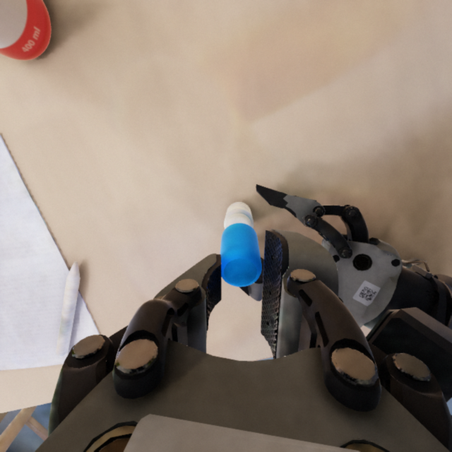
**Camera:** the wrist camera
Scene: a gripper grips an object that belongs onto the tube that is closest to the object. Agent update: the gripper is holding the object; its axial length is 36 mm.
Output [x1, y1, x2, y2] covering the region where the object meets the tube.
[200, 190, 300, 290]
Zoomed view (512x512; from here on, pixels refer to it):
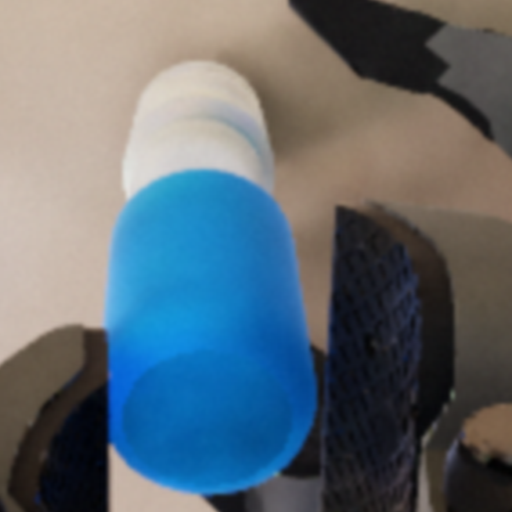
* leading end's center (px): (201, 249)
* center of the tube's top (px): (198, 202)
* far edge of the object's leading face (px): (201, 325)
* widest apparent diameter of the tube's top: 140 px
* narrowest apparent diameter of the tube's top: 134 px
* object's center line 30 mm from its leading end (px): (205, 386)
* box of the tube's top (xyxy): [129, 133, 268, 268]
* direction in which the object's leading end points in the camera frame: [0.04, -0.46, 0.89]
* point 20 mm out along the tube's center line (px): (198, 241)
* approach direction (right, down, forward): [0.05, -0.26, 0.97]
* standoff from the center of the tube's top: 25 mm
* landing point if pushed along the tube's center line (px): (200, 198)

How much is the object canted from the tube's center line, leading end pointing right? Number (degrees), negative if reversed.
-1

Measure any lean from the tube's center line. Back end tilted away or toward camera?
away

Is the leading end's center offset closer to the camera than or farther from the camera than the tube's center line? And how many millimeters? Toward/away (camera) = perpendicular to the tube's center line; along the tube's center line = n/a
closer, 1 mm

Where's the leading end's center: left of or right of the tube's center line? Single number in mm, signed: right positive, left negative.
0
